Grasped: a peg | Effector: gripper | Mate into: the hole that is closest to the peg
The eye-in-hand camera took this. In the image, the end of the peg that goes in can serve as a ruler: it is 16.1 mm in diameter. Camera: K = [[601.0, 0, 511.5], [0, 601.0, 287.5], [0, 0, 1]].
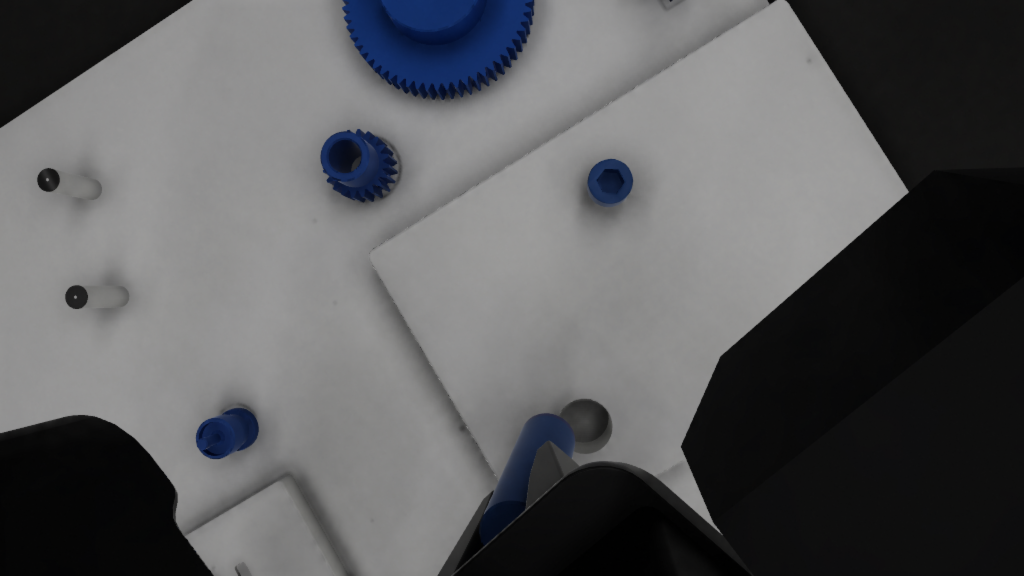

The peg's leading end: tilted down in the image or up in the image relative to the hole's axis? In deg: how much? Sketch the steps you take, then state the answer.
Leading end at [548, 438]
30 mm back along its center line: [530, 489]
If it were straight, that would be at [545, 468]
The difference has a component of 22.5 px down in the image
At about 4.13 px/mm, that's 22.5 / 4.13 = 5.4 mm
Its back end leans asin(5.4 / 30) = 10° that way, so its leading end points up in the image
So: up, 10 degrees
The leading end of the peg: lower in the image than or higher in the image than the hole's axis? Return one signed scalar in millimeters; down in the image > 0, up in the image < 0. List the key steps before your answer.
Leading end at [548, 438], hole at [584, 426]
Gap along the axis ≈ 11.1 mm
Pushed straight in, it lands at [548, 429]
Its miss has a component of 4.2 px down in the image
Scale that way ≈ 3.24 px/mm
Offset = 4.2 / 3.24 = 1.3 mm
So: 1.3
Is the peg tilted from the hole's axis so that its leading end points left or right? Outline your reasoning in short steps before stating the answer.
Leading end at [548, 438]
30 mm back along its center line: [530, 489]
If it were straight, that would be at [545, 468]
The difference has a component of 14.9 px left
At about 4.12 px/mm, that's 14.9 / 4.12 = 3.6 mm
Its back end leans asin(3.6 / 30) = 7° that way, so its leading end points right
So: right
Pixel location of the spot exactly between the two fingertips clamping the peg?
[530, 485]
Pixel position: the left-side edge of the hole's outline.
[557, 425]
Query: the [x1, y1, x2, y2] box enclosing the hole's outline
[557, 399, 612, 453]
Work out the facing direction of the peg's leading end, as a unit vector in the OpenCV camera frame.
[0.20, -0.17, 0.96]
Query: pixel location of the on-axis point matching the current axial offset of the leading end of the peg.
[585, 434]
